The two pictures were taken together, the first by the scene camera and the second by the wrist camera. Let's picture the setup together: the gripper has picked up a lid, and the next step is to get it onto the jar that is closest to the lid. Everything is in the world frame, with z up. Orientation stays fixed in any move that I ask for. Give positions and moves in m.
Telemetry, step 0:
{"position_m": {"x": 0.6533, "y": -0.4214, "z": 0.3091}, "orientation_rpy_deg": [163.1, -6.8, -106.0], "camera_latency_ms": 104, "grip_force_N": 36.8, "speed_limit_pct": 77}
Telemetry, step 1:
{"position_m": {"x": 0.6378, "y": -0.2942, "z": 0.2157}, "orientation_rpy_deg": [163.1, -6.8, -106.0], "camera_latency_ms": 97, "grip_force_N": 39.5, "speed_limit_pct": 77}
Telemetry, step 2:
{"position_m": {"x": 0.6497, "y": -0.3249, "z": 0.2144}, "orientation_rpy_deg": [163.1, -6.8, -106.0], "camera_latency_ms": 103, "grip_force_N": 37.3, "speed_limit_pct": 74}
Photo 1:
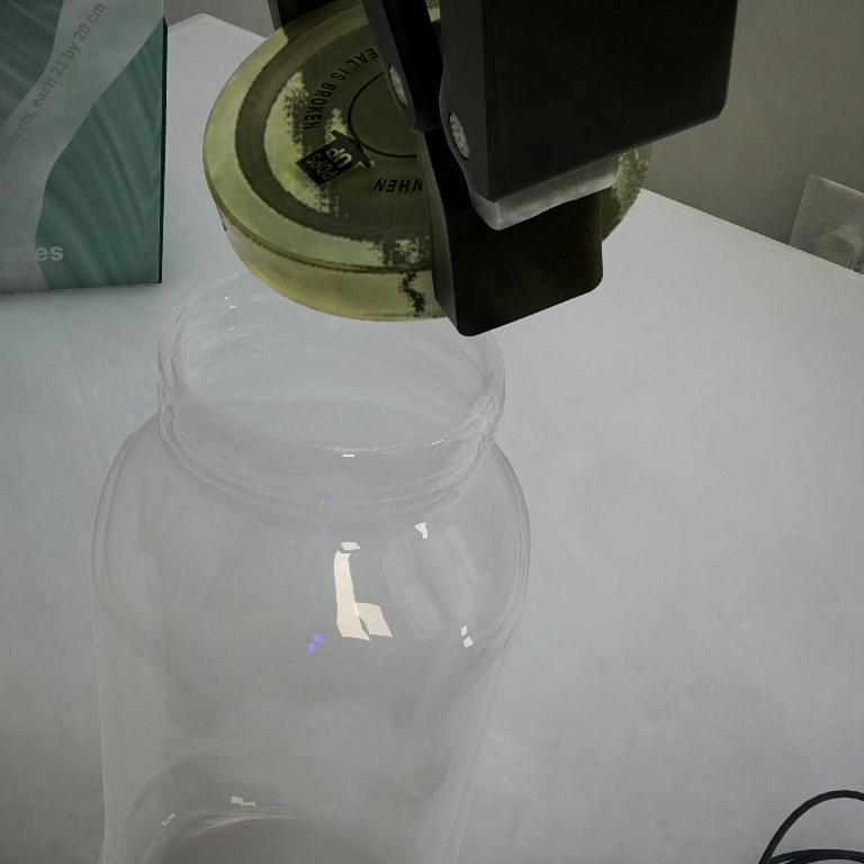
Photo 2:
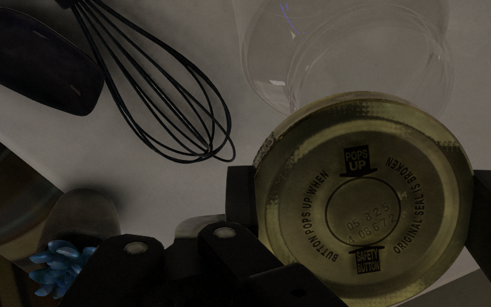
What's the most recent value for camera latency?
103 ms
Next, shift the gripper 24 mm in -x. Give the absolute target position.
{"x": 0.6257, "y": -0.3249, "z": 0.2144}
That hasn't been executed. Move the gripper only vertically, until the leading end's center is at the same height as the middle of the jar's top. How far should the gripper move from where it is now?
{"x": 0.0000, "y": 0.0000, "z": -0.0466}
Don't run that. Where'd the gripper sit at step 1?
{"x": 0.6378, "y": -0.2942, "z": 0.2157}
